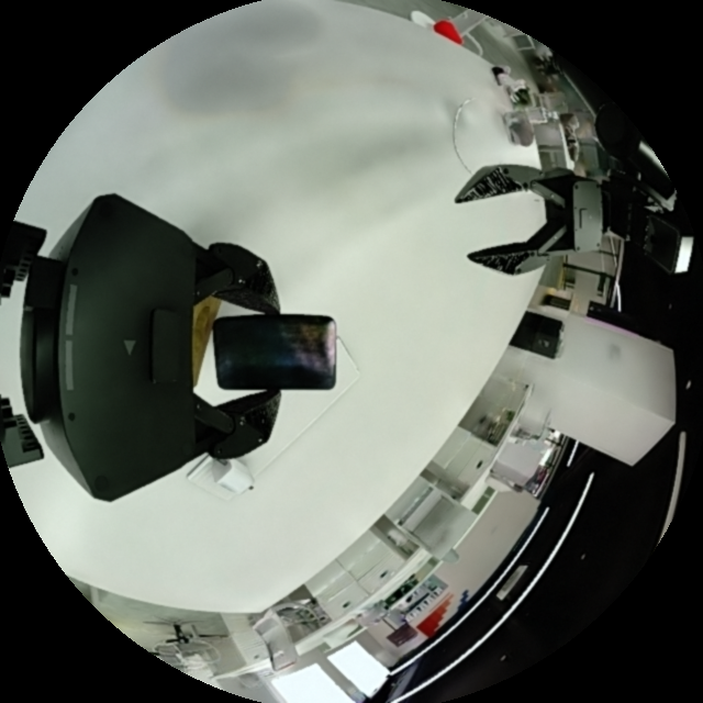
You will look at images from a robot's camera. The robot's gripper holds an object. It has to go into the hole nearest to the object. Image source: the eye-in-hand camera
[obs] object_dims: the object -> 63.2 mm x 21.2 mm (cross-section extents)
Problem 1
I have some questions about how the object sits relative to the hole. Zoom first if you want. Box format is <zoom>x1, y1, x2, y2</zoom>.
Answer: <zoom>90, 220, 340, 470</zoom>
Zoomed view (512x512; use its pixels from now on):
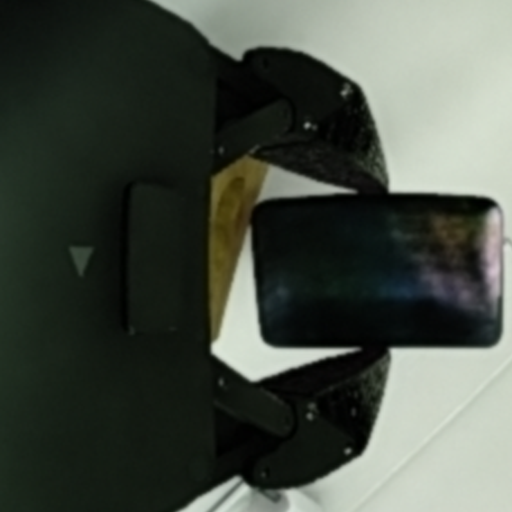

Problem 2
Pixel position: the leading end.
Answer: (256, 271)

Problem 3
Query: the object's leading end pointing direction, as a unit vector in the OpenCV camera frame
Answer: [-0.99, 0.00, -0.13]

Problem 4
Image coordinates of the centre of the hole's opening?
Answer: (213, 258)

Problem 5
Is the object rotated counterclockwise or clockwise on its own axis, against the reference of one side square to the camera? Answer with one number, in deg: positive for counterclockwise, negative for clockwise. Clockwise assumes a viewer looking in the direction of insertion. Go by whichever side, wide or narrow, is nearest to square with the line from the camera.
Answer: 10.1

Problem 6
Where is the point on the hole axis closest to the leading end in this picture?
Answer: (246, 272)

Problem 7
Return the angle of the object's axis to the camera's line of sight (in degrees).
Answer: 66.1 degrees

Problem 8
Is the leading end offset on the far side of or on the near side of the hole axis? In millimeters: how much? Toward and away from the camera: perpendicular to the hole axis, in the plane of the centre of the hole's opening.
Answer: Can't tell exactly from this view: probably between 11.0 mm to the far side and 23.0 mm to the far side. A closer look or another angle would help.

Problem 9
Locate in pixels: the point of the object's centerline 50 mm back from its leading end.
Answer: (368, 271)

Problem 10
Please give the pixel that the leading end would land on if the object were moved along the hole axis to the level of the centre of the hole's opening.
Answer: (224, 259)

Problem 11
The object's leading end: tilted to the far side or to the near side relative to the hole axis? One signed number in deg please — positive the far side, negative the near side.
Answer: 11.9

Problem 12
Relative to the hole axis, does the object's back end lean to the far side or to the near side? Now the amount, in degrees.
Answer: Near side, 11.9 degrees

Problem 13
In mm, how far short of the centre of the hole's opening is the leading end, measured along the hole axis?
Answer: 15.3 mm

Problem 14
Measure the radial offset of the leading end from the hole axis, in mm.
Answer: 15.4 mm
